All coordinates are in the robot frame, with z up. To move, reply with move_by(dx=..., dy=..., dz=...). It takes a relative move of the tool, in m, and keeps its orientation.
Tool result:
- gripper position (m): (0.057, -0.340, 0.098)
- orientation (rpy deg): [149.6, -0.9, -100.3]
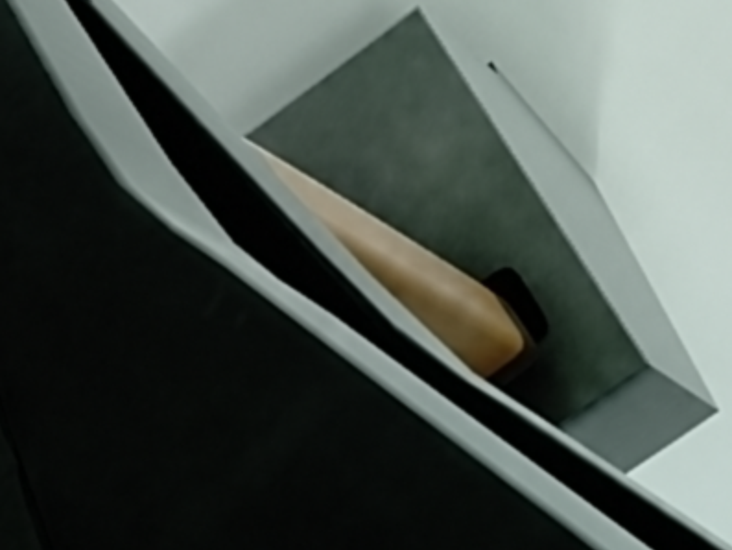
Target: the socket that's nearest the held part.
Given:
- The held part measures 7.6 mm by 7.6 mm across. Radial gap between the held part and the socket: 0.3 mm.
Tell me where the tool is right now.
(0.057, -0.340, 0.098)
